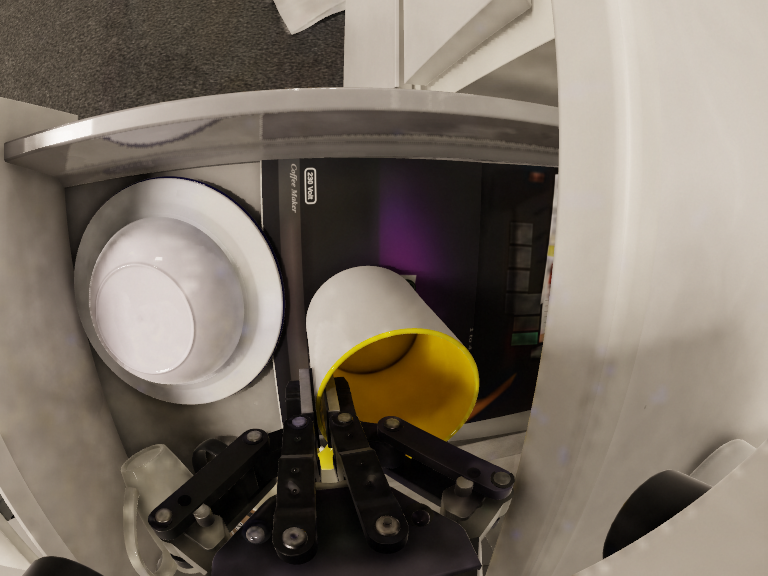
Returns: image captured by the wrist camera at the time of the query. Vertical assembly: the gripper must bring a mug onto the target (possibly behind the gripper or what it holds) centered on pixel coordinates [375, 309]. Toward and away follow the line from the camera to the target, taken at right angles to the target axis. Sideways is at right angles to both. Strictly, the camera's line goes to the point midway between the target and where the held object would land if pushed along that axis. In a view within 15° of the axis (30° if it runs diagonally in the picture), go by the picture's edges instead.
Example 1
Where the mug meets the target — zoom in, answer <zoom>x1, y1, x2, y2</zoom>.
<zoom>120, 90, 580, 550</zoom>
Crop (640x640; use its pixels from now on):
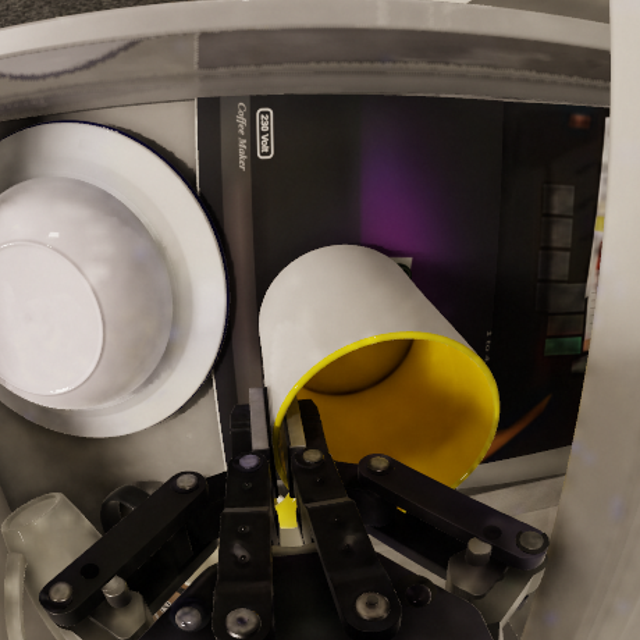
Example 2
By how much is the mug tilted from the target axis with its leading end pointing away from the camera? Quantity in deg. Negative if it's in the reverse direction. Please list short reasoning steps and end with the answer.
Leading end at (339, 320)
50 mm back along its center line: (361, 371)
If it were straight, that would be at (356, 362)
The difference has a component of 11.1 px away from the camera
At about 2.16 px/mm, that's 11.1 / 2.16 = 5.1 mm
Its tail end leans asin(5.1 / 50) = 6° that way, so its leading end points toward the camera
Answer: -6
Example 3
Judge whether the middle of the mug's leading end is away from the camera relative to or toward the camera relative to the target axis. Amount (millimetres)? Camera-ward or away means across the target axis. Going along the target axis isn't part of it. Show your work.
Leading end at (339, 320), target at (356, 305)
Gap along the axis ≈ 6.1 mm
Pushed straight on, it lands at (338, 316)
Its miss has a component of 2.6 px away from the camera
Scale that way ≈ 1.85 px/mm
Offset = 2.6 / 1.85 = 1.4 mm
Answer: 1.4 mm away
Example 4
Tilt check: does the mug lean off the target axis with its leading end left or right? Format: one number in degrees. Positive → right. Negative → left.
-1
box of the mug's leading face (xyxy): [259, 243, 415, 388]
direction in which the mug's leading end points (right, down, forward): [-0.23, -0.35, 0.91]
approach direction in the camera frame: [-0.18, -0.26, 0.95]
